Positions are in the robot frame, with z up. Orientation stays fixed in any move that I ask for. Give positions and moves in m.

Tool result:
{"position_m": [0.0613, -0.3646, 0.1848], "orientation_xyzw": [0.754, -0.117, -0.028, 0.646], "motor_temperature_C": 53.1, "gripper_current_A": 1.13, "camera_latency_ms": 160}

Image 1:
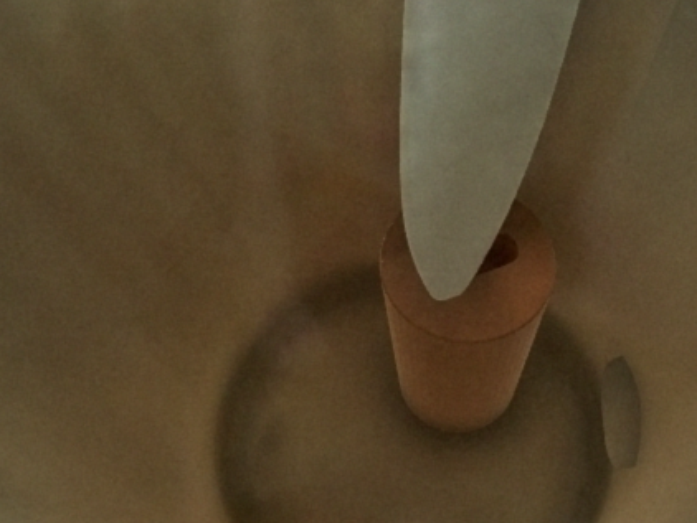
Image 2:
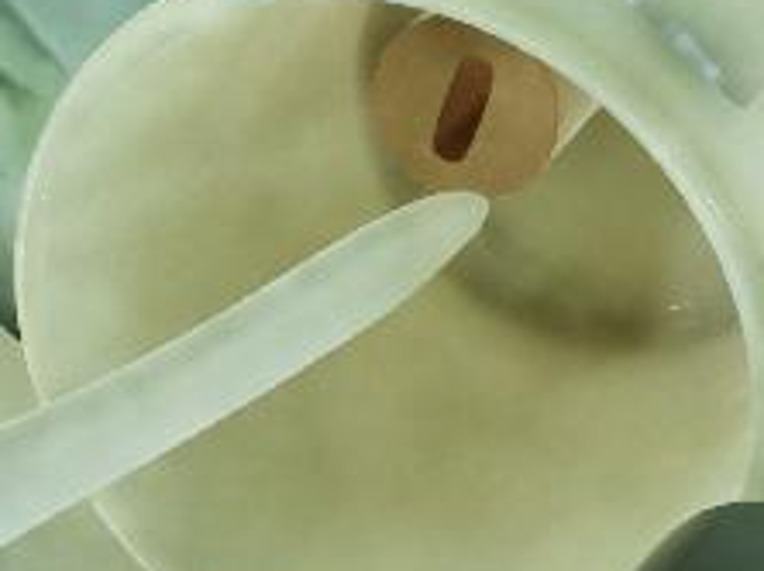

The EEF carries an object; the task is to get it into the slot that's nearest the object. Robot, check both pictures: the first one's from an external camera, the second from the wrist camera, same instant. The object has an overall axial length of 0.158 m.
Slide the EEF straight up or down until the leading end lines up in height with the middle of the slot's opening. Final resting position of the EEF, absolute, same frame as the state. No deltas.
[0.0613, -0.3646, 0.1761]

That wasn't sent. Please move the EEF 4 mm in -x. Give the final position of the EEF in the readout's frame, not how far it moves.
[0.0573, -0.3646, 0.1848]

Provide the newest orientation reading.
[0.754, -0.117, -0.028, 0.646]
